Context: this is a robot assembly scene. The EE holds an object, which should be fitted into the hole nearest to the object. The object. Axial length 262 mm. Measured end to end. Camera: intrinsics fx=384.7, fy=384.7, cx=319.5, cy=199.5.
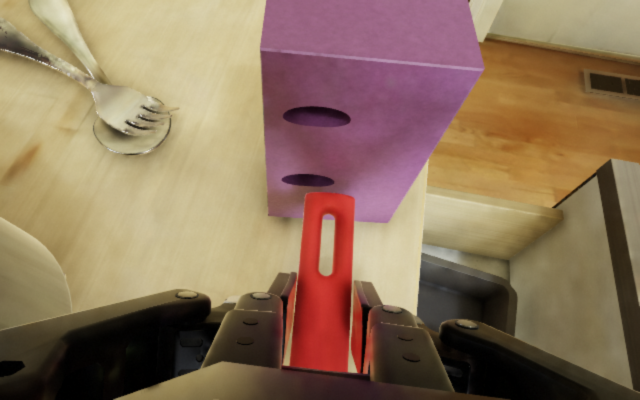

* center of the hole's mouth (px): (308, 180)
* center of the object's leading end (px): (330, 194)
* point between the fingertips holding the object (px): (322, 304)
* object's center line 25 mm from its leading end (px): (326, 249)
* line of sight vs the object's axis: 63°
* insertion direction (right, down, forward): [0.02, -0.88, 0.47]
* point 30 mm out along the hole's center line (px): (305, 244)
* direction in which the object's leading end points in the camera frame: [0.08, -0.90, 0.43]
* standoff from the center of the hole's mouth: 7 mm
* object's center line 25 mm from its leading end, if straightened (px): (330, 248)
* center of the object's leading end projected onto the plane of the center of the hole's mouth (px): (330, 180)
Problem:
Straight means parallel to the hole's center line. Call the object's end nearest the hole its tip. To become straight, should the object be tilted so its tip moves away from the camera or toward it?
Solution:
It should be tilted so its tip moves away from the camera.
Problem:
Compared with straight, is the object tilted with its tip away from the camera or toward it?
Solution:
It's tilted with its tip toward the camera.
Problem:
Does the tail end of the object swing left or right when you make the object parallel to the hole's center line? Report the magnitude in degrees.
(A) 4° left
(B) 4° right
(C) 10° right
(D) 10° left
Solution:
B
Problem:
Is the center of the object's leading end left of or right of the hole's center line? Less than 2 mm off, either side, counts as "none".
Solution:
right
